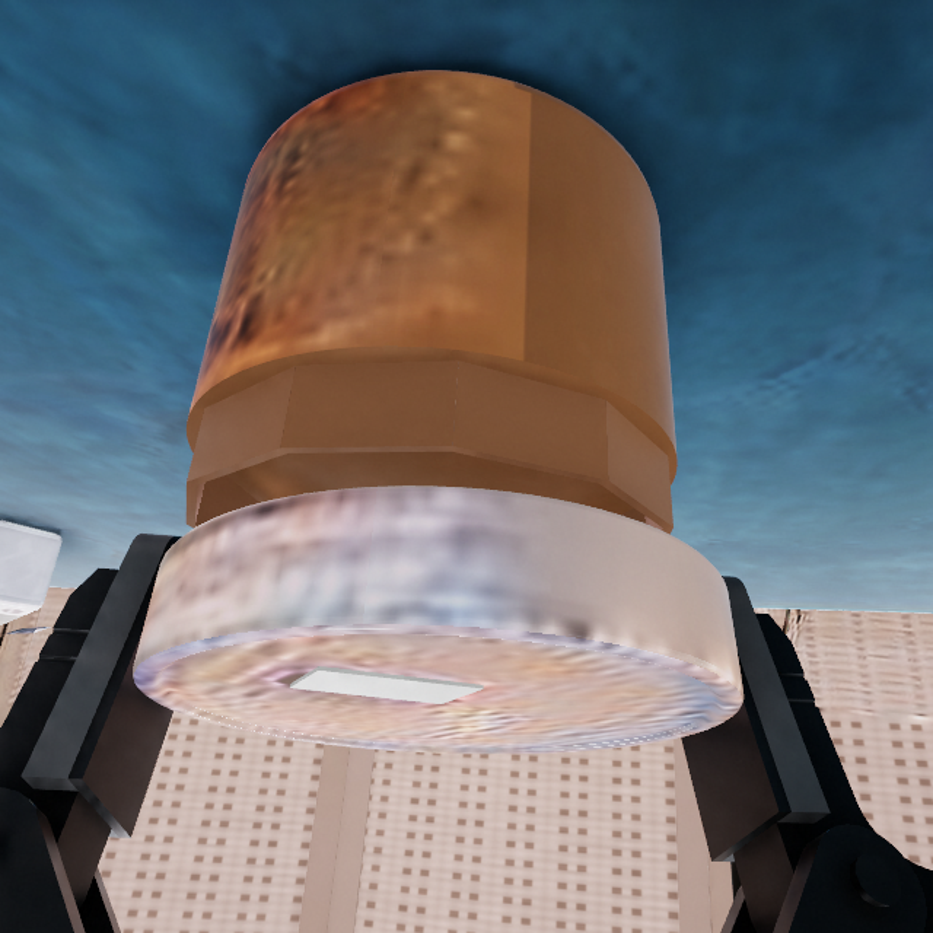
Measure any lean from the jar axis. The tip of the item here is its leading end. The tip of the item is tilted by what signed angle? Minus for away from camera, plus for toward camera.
-8°
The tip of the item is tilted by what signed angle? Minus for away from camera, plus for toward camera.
-8°
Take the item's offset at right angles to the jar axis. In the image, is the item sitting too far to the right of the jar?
Yes
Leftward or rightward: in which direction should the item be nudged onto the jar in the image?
Leftward
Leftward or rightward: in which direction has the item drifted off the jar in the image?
Rightward
